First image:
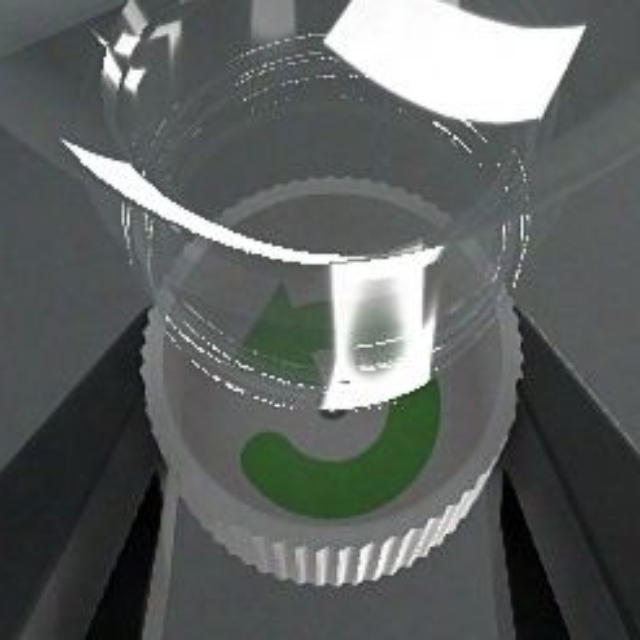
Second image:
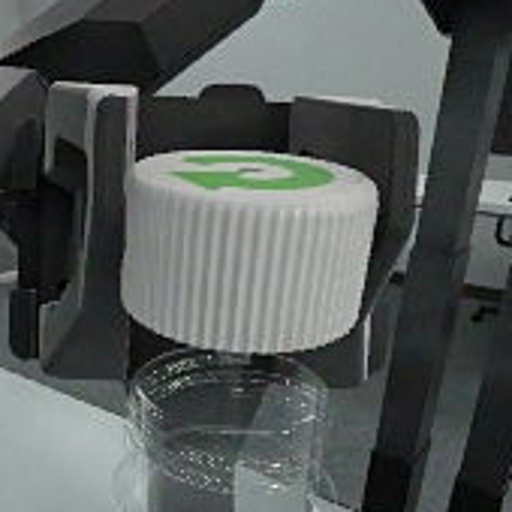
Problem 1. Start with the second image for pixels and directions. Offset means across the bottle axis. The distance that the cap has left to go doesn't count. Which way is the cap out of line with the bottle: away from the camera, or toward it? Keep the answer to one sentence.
It is out of line away from the camera.
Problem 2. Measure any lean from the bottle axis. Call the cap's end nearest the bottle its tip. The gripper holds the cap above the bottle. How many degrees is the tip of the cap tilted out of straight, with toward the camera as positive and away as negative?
-5°
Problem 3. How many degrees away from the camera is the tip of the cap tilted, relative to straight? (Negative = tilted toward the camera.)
5°
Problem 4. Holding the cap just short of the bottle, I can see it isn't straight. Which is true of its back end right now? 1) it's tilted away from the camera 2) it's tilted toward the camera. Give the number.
2
